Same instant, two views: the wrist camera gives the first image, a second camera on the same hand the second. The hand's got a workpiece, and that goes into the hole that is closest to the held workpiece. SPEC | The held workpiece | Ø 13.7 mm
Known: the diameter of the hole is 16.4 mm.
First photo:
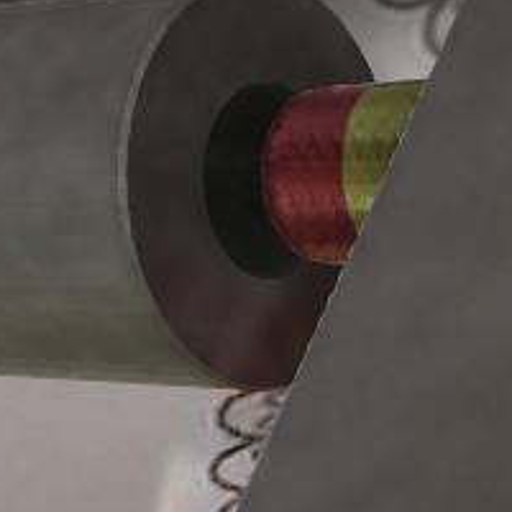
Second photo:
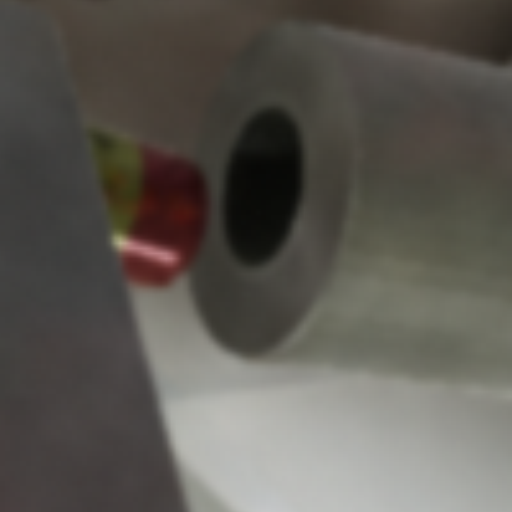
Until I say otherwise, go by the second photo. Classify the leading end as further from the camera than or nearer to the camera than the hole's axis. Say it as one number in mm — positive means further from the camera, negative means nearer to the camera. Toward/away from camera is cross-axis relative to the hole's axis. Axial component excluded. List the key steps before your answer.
The second photo: leading end at [190, 228], hole at [261, 186]
The first photo: leading end at [290, 177], hole at [270, 180]
Let g be the gap along the axis, d the offset away from the second photo's camera, and s the offset downward in the second photo
s ≈ 5.4 mm
In the second photo it looks 6.2 mm out along the axis: 0.88 g + 0.48 d - 0.01 s = 6.2
In the first photo it looks -0.2 mm across the axis (down is positive): -1.0 d + 0.1 s = -0.2
Solving: g = 6.7 mm, d = 0.7 mm
=> 0.7
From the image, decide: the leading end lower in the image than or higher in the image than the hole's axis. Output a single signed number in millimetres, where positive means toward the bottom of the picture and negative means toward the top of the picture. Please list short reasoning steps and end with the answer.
Leading end at [190, 228], hole at [261, 186]
Gap along the axis ≈ 6.8 mm
Pushed straight in, it lands at [249, 238]
Its miss has a component of 53.5 px toward the bottom of the picture
Scale that way ≈ 9.95 px/mm
Offset = 53.5 / 9.95 = 5.4 mm
=> 5.4
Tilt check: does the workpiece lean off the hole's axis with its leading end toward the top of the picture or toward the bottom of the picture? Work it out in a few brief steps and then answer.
Leading end at [190, 228]
10 mm back along its center line: [102, 202]
If it were straight, that would be at [100, 212]
The difference has a component of 10.8 px toward the top of the picture
At about 10.37 px/mm, that's 10.8 / 10.37 = 1.0 mm
Its tail end leans asin(1.0 / 10) = 6° that way, so its leading end points toward the bottom of the picture
=> down
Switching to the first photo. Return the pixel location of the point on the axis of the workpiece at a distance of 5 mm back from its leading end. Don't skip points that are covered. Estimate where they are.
[344, 174]
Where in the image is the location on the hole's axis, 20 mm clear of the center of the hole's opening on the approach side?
[470, 173]
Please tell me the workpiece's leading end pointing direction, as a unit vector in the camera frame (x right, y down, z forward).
[-0.77, 0.08, 0.63]
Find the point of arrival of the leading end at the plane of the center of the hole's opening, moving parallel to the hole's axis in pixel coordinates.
[226, 179]
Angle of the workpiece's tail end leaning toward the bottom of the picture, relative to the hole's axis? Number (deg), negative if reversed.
-1
